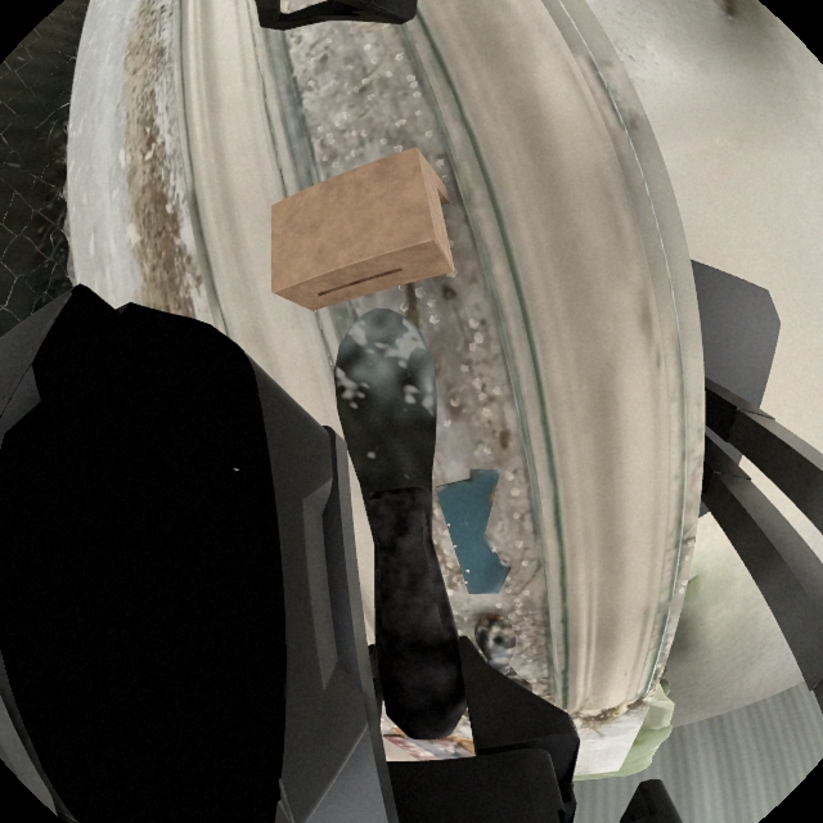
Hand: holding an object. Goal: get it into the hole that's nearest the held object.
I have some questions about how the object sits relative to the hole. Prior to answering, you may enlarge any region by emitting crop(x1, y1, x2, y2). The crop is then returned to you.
crop(140, 150, 590, 600)
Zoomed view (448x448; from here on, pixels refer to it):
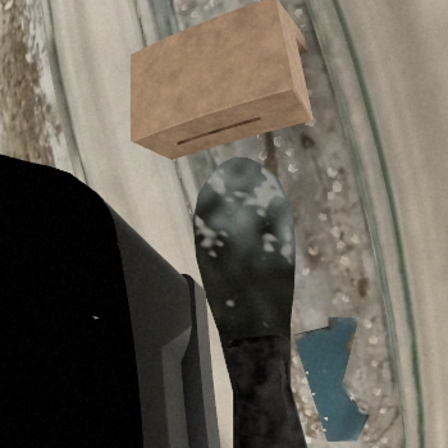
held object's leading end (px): [235, 157]
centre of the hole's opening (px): [215, 131]
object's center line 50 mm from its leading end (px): [246, 262]
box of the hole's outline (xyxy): [172, 116, 261, 145]
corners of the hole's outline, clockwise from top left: [172, 143], [259, 116], [261, 119], [176, 145]
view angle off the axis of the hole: 65°
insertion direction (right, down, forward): [-0.14, -0.99, 0.07]
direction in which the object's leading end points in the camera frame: [-0.12, -0.95, 0.30]
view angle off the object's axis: 56°
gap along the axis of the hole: 12.7 mm
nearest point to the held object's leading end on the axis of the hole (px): [218, 157]
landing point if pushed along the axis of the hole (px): [232, 131]

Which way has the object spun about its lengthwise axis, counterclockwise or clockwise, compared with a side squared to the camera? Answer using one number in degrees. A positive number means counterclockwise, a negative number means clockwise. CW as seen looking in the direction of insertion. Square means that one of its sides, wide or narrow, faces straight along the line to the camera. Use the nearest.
8

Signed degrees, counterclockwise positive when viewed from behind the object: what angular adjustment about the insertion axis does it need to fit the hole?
+14

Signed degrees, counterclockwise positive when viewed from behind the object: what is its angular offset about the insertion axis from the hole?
-14

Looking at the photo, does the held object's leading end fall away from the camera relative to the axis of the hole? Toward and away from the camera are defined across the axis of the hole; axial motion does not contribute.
yes

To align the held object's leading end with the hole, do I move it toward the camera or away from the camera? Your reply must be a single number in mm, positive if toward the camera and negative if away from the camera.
2.9

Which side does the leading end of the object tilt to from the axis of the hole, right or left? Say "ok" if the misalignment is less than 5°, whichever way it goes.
ok

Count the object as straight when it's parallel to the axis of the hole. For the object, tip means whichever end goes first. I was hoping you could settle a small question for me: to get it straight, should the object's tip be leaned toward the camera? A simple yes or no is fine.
Yes

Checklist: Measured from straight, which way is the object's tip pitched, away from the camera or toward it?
The tip is pitched 13° away from the camera.
